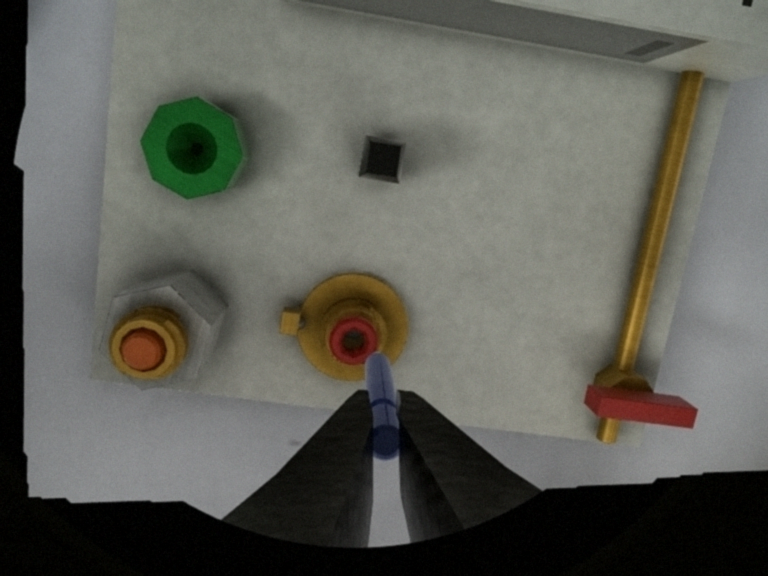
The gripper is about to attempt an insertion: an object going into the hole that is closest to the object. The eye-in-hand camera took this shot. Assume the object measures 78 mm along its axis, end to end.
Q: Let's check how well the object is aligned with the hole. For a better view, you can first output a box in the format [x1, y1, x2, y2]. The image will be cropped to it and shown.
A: [300, 290, 410, 400]
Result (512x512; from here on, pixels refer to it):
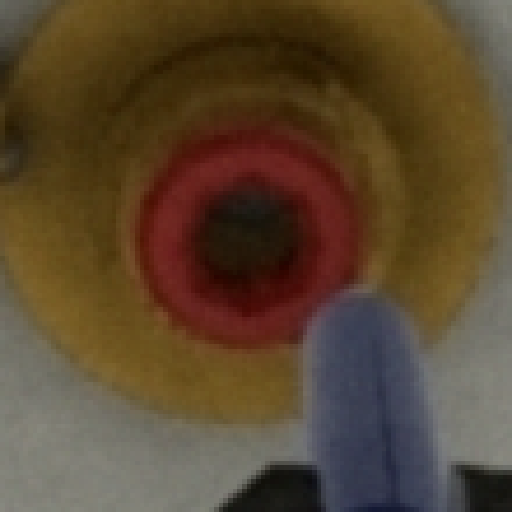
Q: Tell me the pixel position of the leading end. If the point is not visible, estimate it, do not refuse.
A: (357,310)
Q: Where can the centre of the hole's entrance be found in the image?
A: (250,245)
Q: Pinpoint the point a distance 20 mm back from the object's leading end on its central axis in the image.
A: (365,384)
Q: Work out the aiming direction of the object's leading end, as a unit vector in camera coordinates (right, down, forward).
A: [-0.04, -0.12, 0.99]
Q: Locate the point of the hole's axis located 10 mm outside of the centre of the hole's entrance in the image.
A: (251,282)
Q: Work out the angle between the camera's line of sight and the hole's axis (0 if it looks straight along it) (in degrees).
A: 16
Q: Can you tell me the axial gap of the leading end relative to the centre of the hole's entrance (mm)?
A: 25.6
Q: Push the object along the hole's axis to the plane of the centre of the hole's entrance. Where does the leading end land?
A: (341,211)
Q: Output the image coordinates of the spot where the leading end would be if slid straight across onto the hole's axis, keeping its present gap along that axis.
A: (255,349)
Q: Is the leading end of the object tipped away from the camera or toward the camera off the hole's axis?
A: Away
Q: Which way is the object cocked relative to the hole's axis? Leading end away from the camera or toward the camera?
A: Away
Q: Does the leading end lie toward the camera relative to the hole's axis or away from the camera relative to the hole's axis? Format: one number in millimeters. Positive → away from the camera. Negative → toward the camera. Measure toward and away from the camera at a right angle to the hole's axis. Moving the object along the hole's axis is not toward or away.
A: -2.0
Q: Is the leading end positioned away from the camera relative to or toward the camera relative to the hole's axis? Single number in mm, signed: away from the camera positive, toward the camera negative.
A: -2.0
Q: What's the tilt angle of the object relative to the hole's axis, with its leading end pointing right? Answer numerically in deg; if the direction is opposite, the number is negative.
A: 1
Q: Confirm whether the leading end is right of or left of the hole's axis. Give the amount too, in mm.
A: 7.4 mm right
